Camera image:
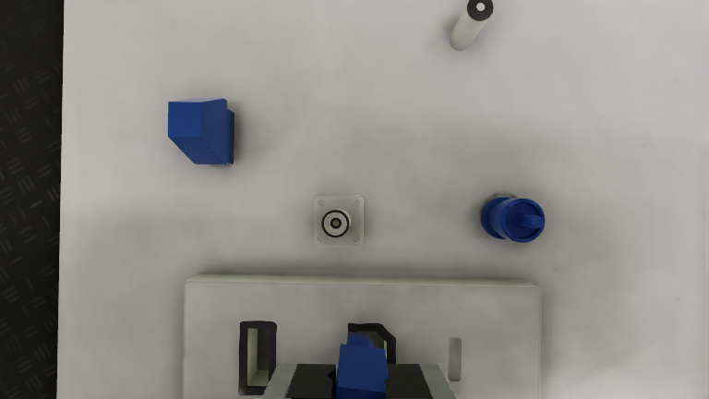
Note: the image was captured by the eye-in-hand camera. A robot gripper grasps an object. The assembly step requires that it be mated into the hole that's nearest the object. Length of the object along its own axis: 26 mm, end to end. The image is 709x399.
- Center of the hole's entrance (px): [371, 359]
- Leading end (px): [357, 358]
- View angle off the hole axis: 27°
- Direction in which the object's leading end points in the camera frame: [0.00, -0.13, 0.99]
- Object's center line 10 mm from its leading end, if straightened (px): [357, 376]
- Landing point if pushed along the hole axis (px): [357, 347]
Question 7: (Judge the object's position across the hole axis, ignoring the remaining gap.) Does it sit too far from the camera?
No.
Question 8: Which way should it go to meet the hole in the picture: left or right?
Right
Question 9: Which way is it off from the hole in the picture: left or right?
Left
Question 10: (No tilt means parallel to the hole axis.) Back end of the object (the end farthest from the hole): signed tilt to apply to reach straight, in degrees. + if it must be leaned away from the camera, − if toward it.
-8°
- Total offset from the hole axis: 5.8 mm
